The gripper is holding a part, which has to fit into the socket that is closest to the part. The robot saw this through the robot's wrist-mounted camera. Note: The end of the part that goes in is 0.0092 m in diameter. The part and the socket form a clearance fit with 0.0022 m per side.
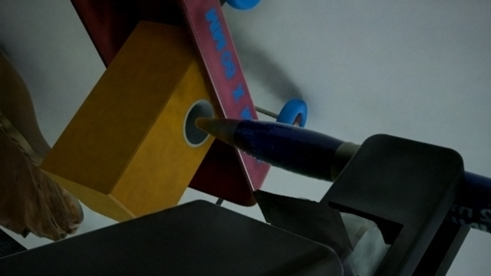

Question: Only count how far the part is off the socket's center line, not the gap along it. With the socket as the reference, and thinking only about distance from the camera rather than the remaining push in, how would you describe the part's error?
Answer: Closer to the camera than the target
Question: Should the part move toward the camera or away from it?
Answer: away
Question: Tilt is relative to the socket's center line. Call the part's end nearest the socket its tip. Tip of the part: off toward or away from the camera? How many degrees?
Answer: Away, 9°
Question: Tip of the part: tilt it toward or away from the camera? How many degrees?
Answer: Toward, 9°
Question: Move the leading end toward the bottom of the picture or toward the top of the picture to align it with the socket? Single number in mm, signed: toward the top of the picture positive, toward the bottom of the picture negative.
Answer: 0
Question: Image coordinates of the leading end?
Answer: (197, 122)
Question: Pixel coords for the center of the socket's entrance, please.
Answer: (199, 123)
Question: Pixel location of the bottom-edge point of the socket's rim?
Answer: (193, 144)
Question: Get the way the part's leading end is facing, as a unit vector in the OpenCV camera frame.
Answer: [-0.73, -0.21, 0.65]
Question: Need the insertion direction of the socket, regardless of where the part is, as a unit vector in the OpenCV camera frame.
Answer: [-0.82, -0.22, 0.52]
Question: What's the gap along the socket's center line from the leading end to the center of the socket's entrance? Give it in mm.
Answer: 6 mm
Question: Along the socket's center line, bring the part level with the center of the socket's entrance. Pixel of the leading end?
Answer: (182, 117)
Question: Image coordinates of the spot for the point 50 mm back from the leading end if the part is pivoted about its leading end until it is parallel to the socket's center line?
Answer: (354, 164)
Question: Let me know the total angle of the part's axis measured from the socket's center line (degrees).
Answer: 9°
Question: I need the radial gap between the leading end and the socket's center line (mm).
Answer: 9 mm
